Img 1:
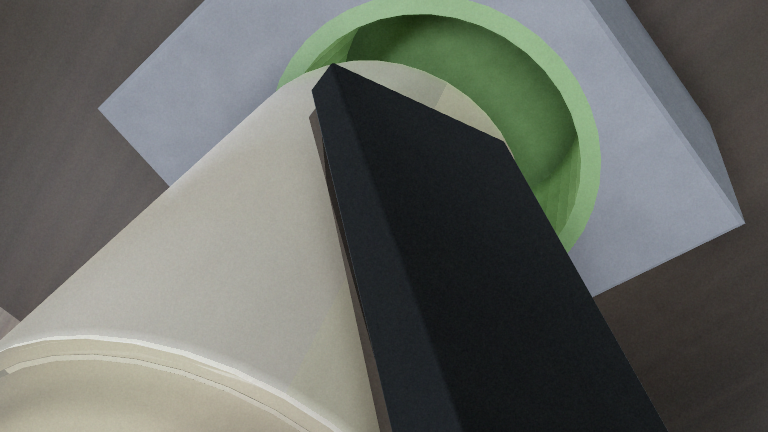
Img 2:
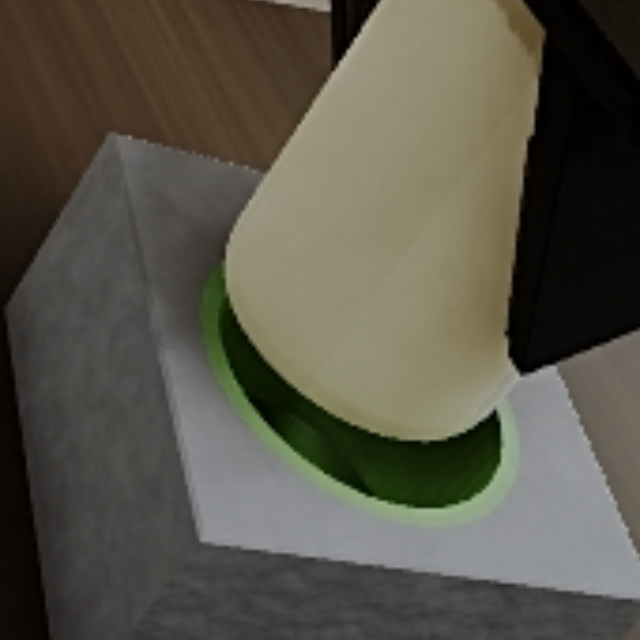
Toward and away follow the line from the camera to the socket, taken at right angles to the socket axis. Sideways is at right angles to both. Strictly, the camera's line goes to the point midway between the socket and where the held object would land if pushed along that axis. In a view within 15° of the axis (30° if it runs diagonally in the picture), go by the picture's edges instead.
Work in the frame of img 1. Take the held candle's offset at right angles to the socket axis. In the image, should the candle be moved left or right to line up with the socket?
Right
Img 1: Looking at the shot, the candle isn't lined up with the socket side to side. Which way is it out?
Left
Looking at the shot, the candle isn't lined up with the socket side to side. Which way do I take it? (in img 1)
Right
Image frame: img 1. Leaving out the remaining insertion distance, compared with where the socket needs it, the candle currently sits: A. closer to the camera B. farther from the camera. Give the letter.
B
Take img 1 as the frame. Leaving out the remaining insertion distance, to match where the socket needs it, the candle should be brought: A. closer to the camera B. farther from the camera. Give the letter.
A
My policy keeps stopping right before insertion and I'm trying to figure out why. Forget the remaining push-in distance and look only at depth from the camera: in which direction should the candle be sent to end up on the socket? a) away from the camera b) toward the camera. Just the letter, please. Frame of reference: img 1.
b
